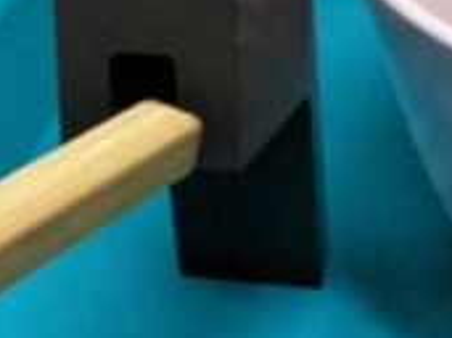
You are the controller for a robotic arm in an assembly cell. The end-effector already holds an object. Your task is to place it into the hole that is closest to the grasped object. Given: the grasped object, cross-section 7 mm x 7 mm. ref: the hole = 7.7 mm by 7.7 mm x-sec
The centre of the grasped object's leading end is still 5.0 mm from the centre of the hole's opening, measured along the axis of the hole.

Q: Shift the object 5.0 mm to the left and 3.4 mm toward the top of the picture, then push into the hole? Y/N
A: No. Tilt the object's tail end 13.4 degrees to the right and 3.9 degrees toward the top of the picture, pivoting on its leading end. Roll it 14.7 degrees anticlockwise, as seen from its tail end. Then make that move, and slide it straight in.
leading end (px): [172, 133]
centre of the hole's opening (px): [142, 88]
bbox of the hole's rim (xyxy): [108, 52, 177, 123]
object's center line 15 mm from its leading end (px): [95, 180]
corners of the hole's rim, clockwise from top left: [108, 52], [175, 55], [177, 123], [111, 120]
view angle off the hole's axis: 23.0 degrees
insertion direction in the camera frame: [0.30, -0.22, 0.93]
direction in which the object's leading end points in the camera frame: [0.51, -0.27, 0.82]
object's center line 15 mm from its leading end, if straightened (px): [127, 174]
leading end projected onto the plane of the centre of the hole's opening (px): [186, 121]
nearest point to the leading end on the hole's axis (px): [128, 99]
